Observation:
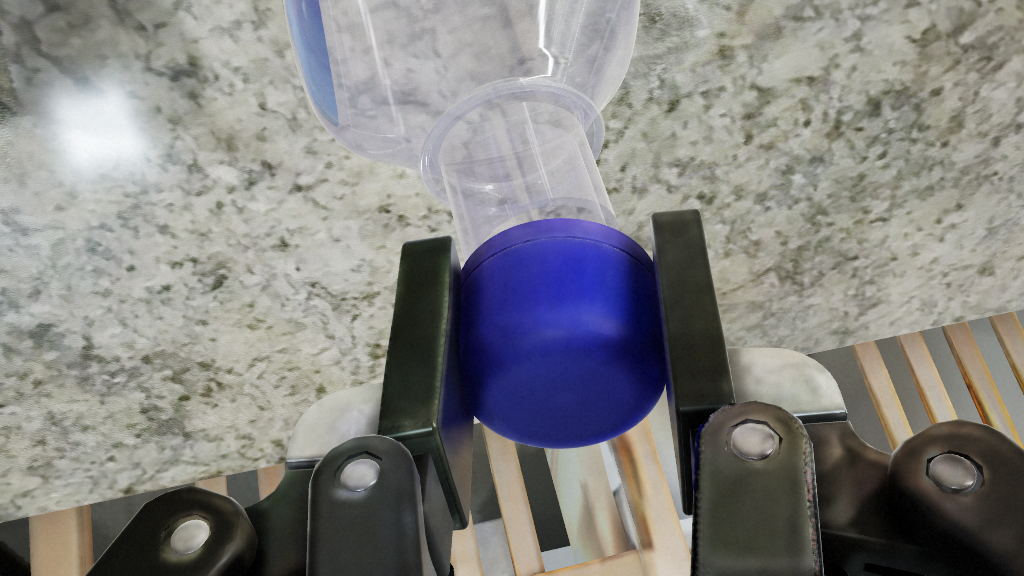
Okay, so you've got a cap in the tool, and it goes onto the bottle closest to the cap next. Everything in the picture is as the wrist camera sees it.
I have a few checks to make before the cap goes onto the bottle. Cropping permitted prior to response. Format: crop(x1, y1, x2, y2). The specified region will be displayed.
crop(350, 130, 780, 560)
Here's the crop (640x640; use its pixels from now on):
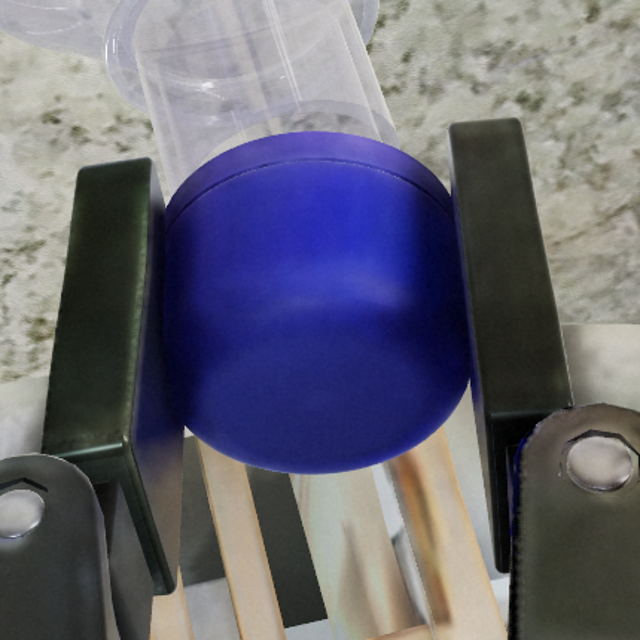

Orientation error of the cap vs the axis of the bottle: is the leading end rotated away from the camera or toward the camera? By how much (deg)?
away, 13 deg

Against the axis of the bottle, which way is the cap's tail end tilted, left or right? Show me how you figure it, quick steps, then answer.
Leading end at x=308, y=241
20 mm back along its center line: x=317, y=397
If it were straight, that would be at x=362, y=412
The difference has a component of 38.3 px left
At about 10.72 px/mm, that's 38.3 / 10.72 = 3.6 mm
Its tail end leans asin(3.6 / 20) = 10° that way, so its leading end points right
Final answer: left

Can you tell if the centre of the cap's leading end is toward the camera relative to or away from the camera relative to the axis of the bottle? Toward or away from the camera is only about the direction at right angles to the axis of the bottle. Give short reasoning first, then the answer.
Leading end at x=308, y=241, bottle at x=287, y=178
Gap along the axis ≈ 10.2 mm
Pushed straight on, it lands at x=284, y=163
Its miss has a component of 14.4 px toward the camera
Scale that way ≈ 5.41 px/mm
Offset = 14.4 / 5.41 = 2.7 mm
Final answer: toward
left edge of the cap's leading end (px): x=164, y=266
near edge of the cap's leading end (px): x=281, y=131
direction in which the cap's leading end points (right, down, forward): [-0.01, -0.72, 0.70]
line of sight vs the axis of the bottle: 55 deg
